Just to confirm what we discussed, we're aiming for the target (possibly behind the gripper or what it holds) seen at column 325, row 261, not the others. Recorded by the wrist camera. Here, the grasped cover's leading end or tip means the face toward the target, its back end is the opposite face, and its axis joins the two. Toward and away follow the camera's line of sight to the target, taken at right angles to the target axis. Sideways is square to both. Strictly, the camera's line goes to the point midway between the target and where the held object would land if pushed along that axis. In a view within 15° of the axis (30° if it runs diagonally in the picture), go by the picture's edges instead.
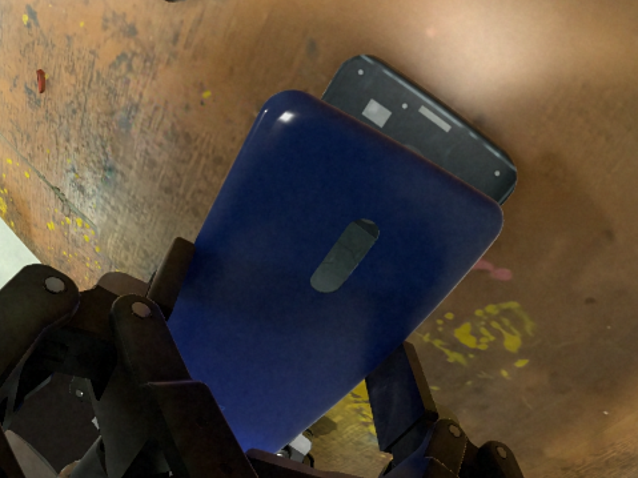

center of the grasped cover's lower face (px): (268, 345)
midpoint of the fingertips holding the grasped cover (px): (289, 303)
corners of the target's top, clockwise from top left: (351, 42), (530, 175), (303, 389), (195, 306)
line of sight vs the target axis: 37.6°
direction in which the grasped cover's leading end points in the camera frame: [0.12, -0.43, 0.89]
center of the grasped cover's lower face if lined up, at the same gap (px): (273, 339)
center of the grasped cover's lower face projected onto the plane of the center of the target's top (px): (321, 267)

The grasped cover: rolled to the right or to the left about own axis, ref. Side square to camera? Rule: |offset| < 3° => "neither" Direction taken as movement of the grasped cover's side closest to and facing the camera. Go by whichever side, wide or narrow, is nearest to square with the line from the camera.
right

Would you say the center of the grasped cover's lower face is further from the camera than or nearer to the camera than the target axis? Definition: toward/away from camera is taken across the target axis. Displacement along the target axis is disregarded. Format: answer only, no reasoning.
further

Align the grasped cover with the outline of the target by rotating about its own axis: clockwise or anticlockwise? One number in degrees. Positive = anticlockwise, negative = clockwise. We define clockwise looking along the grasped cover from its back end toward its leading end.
-1.5

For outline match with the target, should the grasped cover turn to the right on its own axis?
yes

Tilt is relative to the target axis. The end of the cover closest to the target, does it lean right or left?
It leans left.

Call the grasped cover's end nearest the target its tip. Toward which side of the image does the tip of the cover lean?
Left
